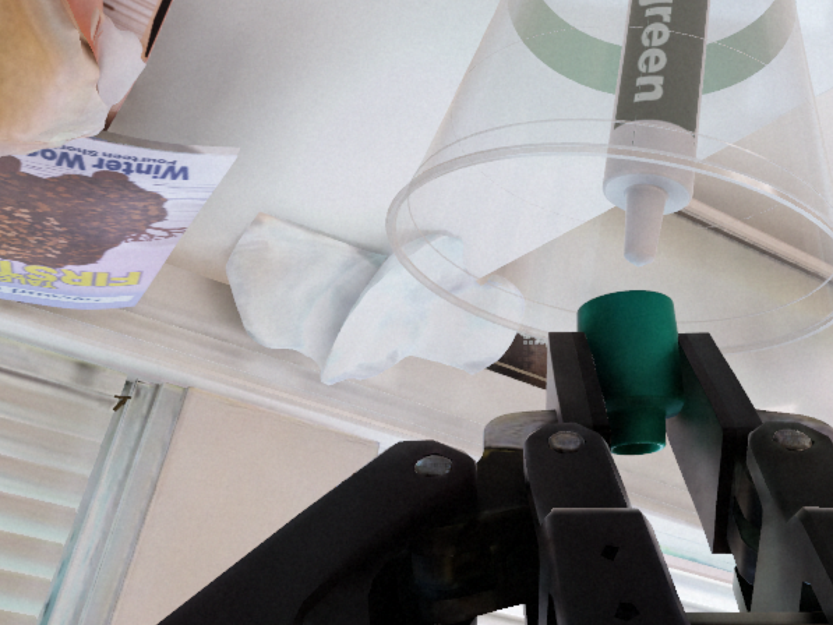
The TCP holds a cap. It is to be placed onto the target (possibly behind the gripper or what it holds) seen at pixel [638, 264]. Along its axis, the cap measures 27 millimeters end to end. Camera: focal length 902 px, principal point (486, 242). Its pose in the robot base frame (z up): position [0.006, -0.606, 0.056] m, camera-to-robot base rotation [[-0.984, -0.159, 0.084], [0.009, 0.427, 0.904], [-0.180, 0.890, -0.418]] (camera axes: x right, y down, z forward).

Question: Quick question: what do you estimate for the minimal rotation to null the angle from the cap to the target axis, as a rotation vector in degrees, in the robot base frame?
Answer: [-2, 11, 0]
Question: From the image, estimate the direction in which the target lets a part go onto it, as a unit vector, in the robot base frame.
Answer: [0.00, 0.00, -1.00]
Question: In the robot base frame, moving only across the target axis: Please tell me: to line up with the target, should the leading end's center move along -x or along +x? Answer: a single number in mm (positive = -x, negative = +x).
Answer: 1.6
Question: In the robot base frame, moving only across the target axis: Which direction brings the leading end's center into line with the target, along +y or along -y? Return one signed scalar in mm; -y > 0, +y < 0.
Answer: 0.4
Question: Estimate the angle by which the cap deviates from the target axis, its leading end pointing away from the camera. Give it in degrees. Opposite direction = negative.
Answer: 0.9
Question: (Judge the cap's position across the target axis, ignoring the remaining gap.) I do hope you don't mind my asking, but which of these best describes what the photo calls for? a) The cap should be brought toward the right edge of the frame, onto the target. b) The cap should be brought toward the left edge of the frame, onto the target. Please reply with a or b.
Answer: a
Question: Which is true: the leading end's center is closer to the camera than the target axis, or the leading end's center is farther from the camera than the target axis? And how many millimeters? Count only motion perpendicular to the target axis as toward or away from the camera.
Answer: farther, 0.3 mm
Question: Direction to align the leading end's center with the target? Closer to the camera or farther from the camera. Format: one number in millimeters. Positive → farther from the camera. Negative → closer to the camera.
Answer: -0.3
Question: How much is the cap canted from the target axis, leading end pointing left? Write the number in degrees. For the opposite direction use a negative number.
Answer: 10.9
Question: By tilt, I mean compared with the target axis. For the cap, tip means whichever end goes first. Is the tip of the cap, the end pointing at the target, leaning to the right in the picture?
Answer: No
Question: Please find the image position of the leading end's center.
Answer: (624, 306)
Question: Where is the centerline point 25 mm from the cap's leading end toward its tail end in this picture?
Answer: (635, 436)
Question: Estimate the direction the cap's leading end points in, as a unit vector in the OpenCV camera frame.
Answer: [-0.01, -0.89, 0.45]
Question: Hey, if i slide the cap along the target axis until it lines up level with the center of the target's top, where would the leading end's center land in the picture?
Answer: (629, 263)
